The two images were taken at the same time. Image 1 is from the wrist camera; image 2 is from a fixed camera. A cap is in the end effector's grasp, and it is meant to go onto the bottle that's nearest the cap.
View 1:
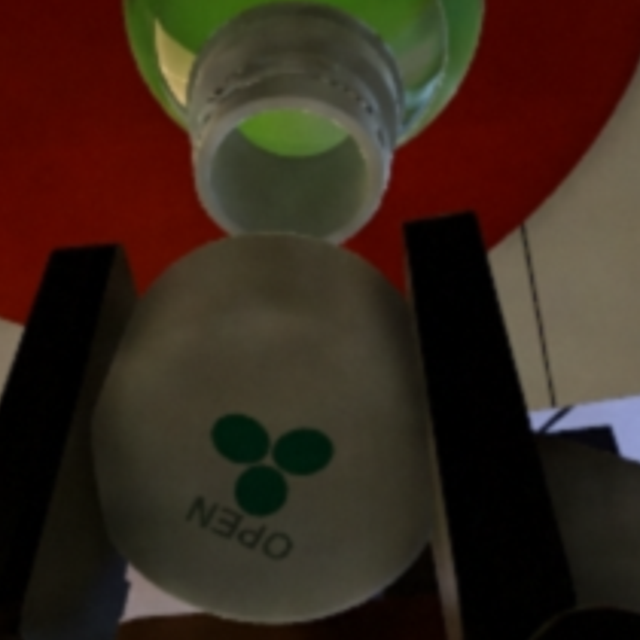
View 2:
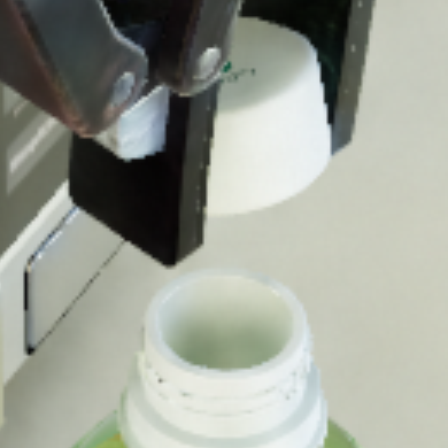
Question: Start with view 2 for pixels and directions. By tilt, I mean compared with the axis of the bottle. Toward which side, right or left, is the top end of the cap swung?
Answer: left

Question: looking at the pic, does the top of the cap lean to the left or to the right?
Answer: left

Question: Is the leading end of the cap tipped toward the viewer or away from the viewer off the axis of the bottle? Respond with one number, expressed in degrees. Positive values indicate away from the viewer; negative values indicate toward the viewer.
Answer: -10.8

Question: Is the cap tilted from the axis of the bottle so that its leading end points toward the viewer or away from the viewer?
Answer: toward

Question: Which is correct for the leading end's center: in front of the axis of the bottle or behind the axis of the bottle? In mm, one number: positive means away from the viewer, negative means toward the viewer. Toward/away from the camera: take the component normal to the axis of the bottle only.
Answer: -0.3
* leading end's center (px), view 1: (274, 367)
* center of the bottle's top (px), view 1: (289, 179)
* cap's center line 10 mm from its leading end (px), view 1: (268, 428)
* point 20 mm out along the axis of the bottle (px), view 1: (281, 280)
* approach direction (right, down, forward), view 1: [0.06, -0.50, 0.86]
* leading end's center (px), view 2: (230, 164)
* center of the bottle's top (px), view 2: (225, 322)
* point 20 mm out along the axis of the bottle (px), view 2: (228, 227)
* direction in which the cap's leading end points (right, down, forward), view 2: [0.19, 0.85, 0.49]
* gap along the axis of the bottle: 32.9 mm
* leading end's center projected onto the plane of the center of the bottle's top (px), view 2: (226, 323)
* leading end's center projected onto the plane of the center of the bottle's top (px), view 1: (288, 181)
